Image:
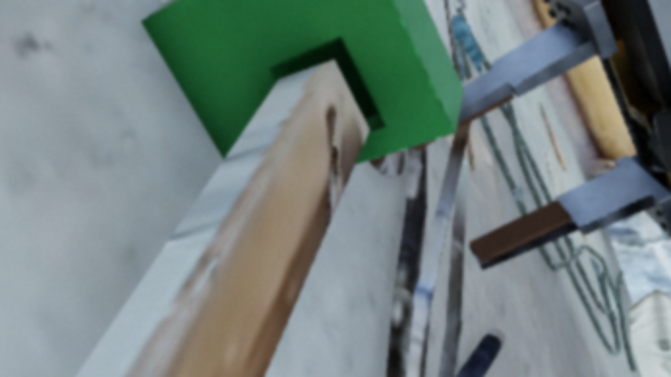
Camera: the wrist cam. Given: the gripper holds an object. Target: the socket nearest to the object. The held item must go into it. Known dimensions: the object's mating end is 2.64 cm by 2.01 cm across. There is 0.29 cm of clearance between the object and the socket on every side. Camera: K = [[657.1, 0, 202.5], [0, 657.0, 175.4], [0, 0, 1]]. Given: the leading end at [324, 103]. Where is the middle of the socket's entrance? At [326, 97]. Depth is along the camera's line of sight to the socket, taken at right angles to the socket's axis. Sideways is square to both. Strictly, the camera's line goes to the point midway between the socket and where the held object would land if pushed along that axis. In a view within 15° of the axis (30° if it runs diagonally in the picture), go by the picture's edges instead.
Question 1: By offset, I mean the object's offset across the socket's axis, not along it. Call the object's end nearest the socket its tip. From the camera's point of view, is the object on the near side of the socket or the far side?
The far side.
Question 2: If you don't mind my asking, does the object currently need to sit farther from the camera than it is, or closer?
closer
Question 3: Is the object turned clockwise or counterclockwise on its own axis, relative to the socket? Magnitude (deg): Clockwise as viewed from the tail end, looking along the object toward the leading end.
clockwise, 2 deg
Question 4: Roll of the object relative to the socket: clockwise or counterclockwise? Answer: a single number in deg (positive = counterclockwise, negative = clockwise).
-2
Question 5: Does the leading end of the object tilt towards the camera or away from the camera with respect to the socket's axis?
towards
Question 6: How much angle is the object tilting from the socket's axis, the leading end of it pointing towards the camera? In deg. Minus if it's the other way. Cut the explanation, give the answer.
5
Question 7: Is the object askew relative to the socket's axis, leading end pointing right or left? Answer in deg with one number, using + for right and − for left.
1
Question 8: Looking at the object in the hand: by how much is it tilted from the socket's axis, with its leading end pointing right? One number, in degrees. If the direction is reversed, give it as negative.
1
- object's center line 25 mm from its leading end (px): [299, 144]
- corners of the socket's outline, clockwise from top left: [268, 68], [340, 36], [386, 126], [313, 151]
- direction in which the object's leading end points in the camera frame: [0.43, -0.56, 0.71]
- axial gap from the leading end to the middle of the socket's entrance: 0.0011 m
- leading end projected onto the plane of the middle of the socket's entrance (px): [325, 102]
